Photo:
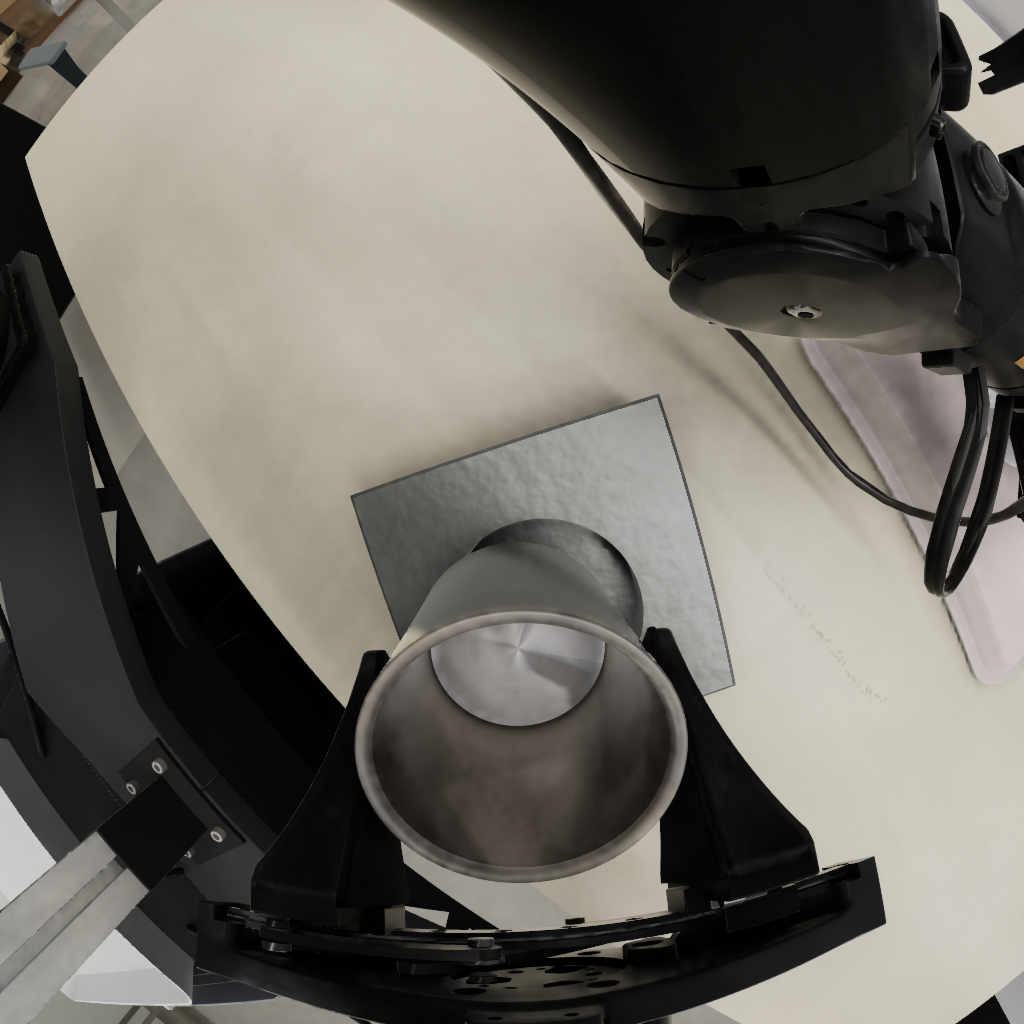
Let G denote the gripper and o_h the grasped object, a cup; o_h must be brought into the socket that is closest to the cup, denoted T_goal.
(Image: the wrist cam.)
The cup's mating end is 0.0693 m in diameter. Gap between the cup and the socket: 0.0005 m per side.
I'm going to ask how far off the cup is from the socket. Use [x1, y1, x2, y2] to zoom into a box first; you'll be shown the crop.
[340, 430, 730, 820]
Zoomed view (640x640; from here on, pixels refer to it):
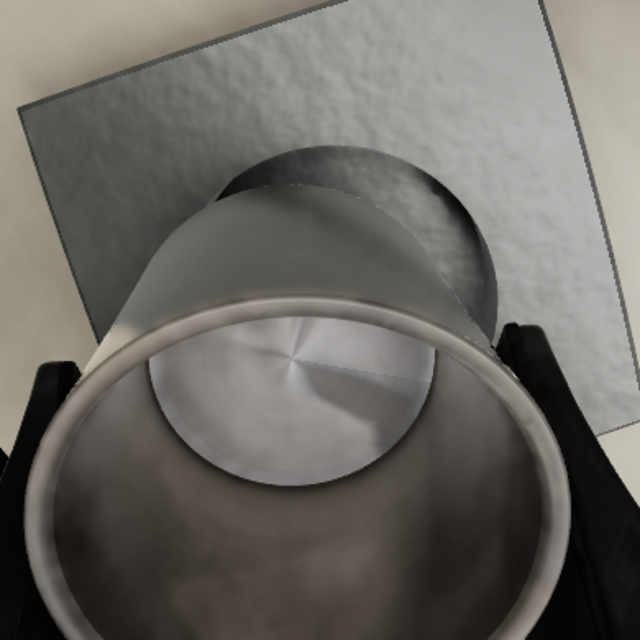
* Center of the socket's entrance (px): (334, 309)
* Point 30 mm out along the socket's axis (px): (327, 357)
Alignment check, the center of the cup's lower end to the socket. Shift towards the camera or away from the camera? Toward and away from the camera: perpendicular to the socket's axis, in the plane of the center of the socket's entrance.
Towards
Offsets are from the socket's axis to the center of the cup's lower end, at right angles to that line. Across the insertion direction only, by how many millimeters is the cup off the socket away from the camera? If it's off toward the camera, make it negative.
+8.5 mm
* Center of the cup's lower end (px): (291, 345)
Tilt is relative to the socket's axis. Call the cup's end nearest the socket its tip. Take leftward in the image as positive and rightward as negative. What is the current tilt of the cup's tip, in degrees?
6°
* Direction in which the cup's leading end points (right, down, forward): [0.00, -0.10, 1.00]
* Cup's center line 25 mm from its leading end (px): (293, 391)
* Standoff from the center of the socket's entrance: 4.6 mm
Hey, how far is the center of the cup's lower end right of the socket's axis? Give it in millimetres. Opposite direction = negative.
-7.3
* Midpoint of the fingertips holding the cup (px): (290, 375)
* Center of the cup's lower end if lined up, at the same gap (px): (333, 315)
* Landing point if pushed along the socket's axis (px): (293, 338)
